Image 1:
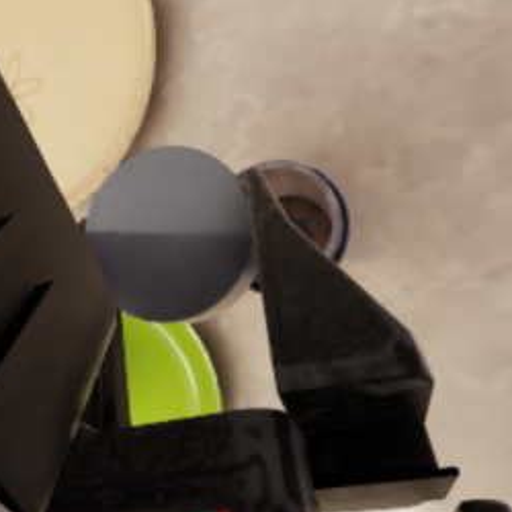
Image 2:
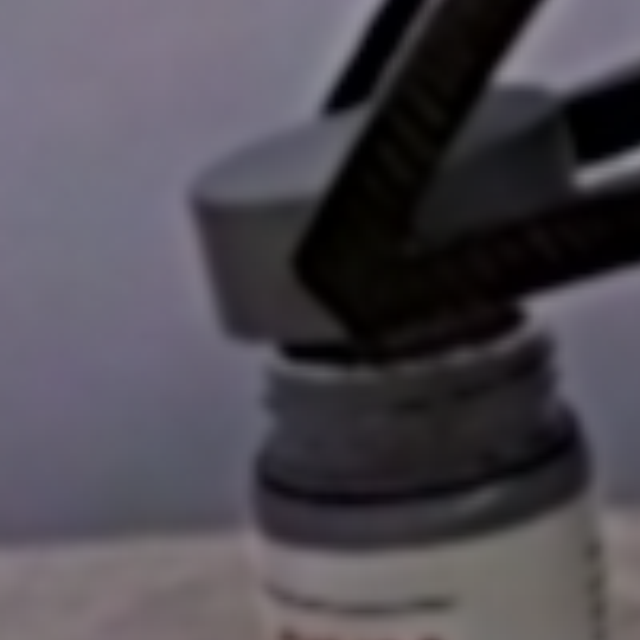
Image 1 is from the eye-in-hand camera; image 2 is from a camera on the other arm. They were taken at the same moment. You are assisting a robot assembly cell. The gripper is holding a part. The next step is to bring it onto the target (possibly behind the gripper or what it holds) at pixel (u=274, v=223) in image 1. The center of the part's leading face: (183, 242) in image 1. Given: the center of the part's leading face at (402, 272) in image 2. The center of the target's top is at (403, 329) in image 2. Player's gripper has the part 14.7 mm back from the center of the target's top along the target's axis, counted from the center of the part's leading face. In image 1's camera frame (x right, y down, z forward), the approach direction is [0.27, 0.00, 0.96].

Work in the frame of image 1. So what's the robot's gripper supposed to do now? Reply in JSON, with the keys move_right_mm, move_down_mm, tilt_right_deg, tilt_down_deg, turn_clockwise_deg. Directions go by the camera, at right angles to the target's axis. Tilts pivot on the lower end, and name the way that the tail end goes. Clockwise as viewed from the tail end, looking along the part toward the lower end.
{"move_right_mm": 26.2, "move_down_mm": -6.5, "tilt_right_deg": 2, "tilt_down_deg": 6, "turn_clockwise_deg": 0}
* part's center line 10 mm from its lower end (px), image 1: (172, 237)
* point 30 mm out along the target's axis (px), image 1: (265, 213)
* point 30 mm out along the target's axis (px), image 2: (381, 118)
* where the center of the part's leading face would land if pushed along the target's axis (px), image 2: (414, 383)
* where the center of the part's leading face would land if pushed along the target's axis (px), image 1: (195, 244)
